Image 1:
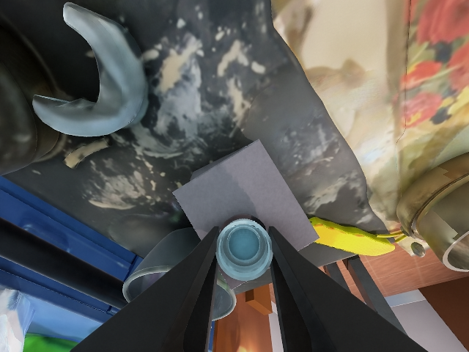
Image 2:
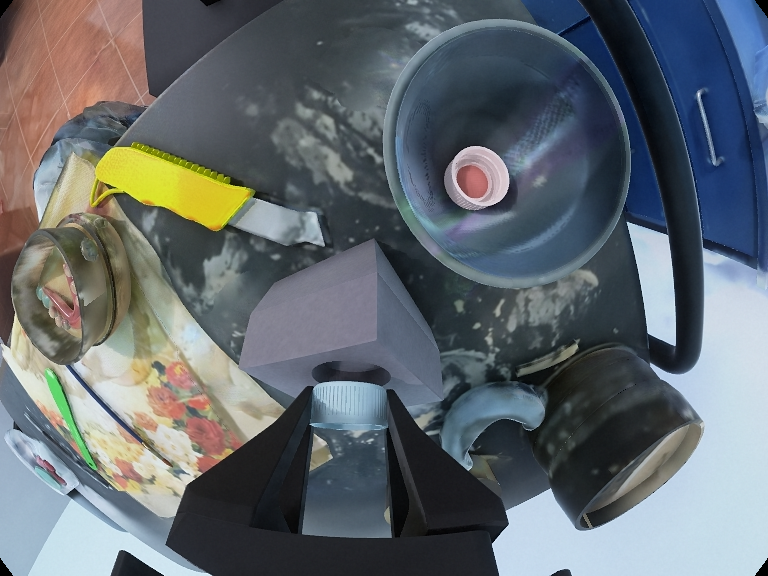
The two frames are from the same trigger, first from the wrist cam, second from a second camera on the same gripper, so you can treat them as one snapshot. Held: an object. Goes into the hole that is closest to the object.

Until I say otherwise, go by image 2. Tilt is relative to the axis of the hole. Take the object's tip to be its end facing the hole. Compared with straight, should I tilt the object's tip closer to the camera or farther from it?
Farther from the camera.
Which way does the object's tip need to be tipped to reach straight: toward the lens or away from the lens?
Away from the lens, by 7.8°.
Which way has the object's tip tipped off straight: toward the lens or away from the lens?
Toward the lens, by 7.8°.
